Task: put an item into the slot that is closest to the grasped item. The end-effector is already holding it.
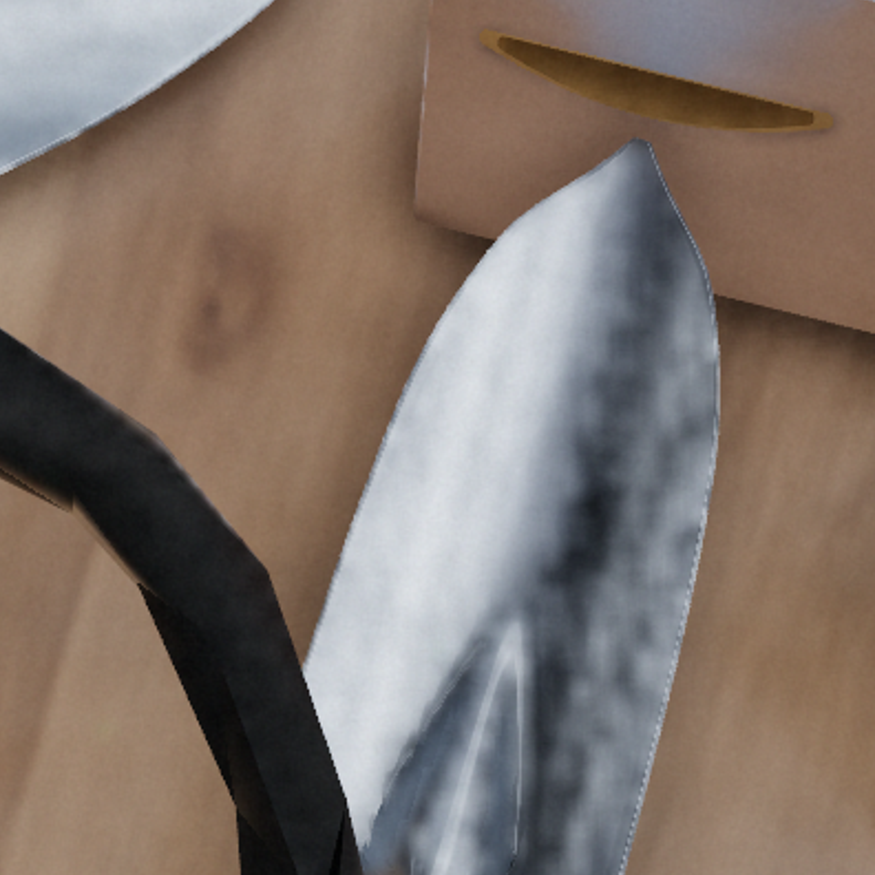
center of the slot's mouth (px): (653, 95)
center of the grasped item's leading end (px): (642, 139)
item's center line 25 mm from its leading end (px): (566, 401)
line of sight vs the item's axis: 72°
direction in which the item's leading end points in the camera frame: [0.26, -0.92, 0.31]
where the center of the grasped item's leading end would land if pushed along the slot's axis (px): (646, 125)
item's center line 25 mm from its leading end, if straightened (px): (575, 392)

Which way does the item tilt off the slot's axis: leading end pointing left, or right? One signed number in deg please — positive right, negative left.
1

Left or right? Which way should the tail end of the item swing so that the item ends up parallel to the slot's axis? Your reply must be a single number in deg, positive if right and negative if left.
1

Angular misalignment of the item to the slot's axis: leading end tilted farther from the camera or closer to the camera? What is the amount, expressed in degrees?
7° closer

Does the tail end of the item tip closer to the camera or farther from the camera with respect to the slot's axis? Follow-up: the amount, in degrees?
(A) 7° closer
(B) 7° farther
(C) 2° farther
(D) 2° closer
B

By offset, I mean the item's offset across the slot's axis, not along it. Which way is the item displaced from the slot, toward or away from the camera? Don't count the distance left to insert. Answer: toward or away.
away

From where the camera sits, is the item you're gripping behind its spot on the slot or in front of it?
Behind
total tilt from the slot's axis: 7°
